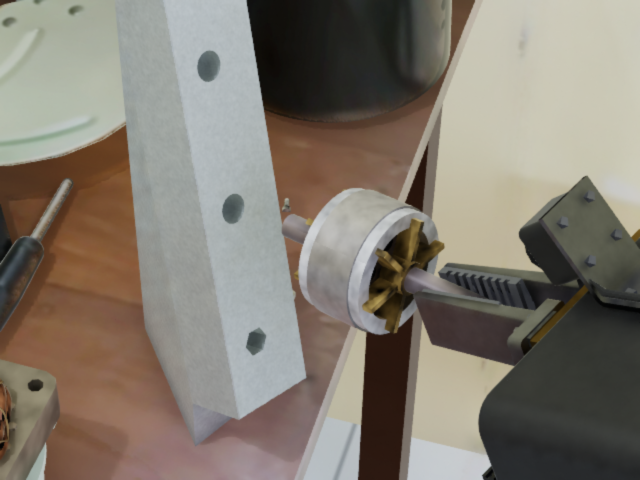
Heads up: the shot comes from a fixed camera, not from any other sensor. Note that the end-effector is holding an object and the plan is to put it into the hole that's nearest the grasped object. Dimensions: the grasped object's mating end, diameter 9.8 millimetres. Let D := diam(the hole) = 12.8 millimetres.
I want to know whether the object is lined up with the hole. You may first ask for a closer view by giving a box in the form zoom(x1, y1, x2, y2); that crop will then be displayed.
zoom(160, 80, 380, 300)
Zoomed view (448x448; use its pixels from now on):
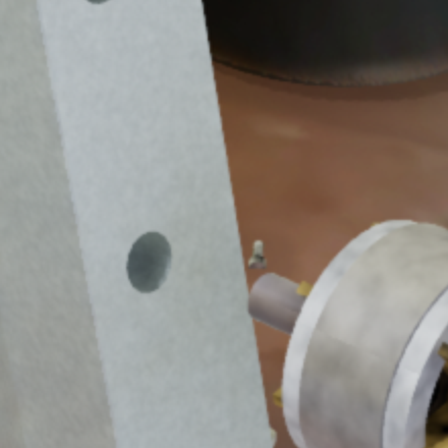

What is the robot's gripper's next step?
Tilt the object's rear end 8.6° up in the image and 7.3° closer to the camera, pivoting on its leading end. Move the object 1 mm up in the image and 2 mm farther from the camera. Then slide it straight in.
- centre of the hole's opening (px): (149, 262)
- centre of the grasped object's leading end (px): (263, 296)
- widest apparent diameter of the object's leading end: 50 px
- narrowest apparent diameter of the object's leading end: 28 px
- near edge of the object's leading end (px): (249, 293)
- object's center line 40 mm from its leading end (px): (418, 364)
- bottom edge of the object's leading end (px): (255, 319)
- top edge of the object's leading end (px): (272, 272)
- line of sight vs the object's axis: 54.8°
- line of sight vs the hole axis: 44.9°
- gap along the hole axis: 35 mm
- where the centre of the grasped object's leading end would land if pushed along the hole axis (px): (141, 267)
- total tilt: 11.3°
